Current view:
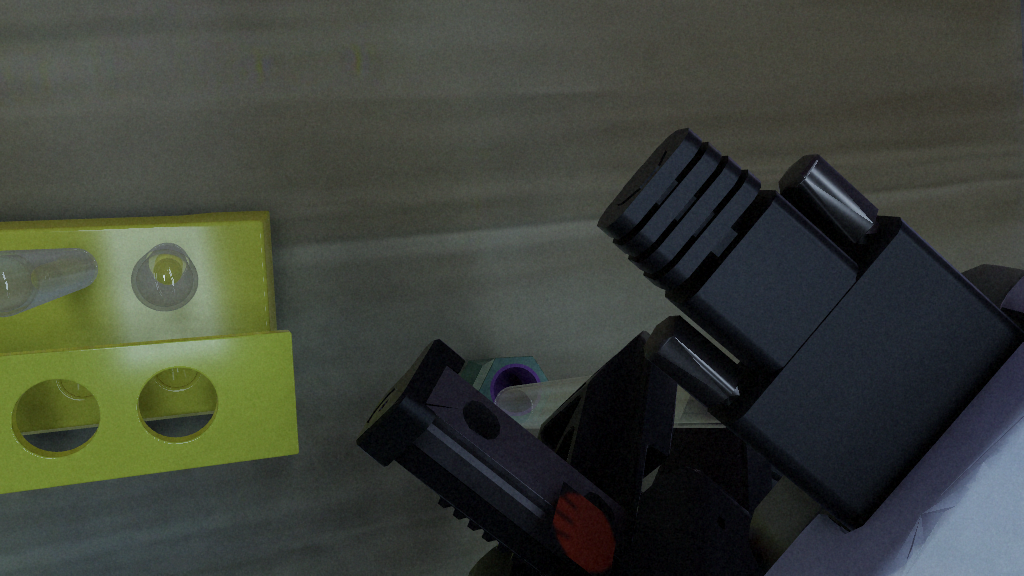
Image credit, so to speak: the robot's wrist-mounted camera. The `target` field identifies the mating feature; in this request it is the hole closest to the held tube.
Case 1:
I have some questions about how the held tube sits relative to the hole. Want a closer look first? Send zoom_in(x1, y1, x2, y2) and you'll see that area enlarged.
zoom_in(460, 330, 610, 480)
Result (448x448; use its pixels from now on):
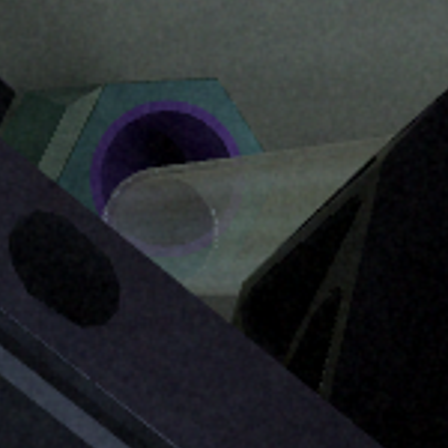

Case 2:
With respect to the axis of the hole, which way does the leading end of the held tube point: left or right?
left

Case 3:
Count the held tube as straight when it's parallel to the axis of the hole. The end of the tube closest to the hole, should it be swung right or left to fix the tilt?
It should be swung right.

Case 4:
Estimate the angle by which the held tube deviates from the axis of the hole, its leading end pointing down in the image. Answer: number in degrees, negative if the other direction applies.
1

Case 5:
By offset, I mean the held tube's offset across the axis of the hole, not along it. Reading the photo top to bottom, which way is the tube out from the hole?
Toward the bottom

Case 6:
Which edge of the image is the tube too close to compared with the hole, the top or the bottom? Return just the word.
bottom

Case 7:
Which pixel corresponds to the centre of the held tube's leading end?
[160, 230]

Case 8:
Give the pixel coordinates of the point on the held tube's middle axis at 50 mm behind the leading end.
[302, 221]

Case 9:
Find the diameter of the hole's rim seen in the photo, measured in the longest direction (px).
136 px

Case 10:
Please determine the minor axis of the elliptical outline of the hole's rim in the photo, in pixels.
133 px

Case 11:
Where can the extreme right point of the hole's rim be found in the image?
[234, 178]

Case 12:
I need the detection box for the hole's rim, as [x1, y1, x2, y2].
[100, 110, 234, 246]

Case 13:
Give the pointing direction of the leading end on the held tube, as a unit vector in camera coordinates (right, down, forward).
[-0.28, 0.15, 0.95]

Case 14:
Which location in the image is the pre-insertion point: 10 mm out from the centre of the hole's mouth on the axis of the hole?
[177, 176]

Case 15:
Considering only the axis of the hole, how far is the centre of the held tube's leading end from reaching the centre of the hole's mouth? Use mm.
Hard to tell from nearly end-on: about 0 to 18 mm. A side view would help.

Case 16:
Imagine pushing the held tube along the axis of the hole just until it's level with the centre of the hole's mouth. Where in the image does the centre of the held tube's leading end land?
[158, 231]

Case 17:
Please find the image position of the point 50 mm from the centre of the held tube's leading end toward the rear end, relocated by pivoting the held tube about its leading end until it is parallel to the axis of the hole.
[219, 228]

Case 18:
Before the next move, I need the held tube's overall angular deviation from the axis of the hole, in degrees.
10°
